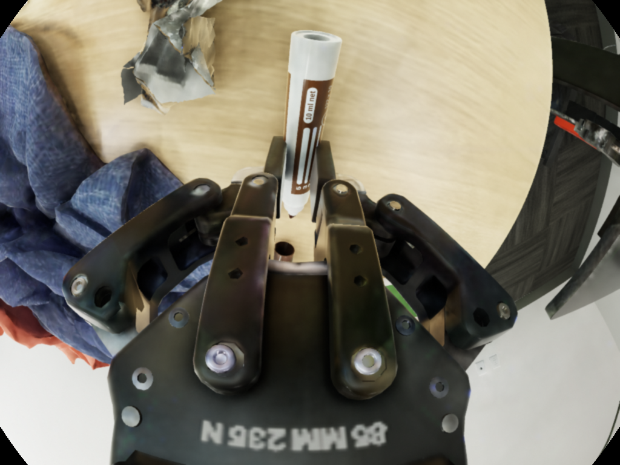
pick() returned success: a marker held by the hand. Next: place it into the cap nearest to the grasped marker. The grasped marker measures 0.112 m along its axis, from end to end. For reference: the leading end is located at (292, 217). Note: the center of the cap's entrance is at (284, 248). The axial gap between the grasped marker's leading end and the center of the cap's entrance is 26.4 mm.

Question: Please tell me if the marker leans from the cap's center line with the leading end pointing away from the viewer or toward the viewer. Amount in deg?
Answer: away, 18°
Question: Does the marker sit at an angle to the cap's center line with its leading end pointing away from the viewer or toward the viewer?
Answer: away
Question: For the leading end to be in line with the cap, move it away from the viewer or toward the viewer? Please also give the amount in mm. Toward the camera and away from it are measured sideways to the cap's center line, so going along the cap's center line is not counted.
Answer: toward, 3 mm
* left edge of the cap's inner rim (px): (274, 246)
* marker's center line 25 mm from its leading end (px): (295, 192)
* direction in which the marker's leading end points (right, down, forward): [-0.12, 0.53, 0.84]
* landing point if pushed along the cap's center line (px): (285, 245)
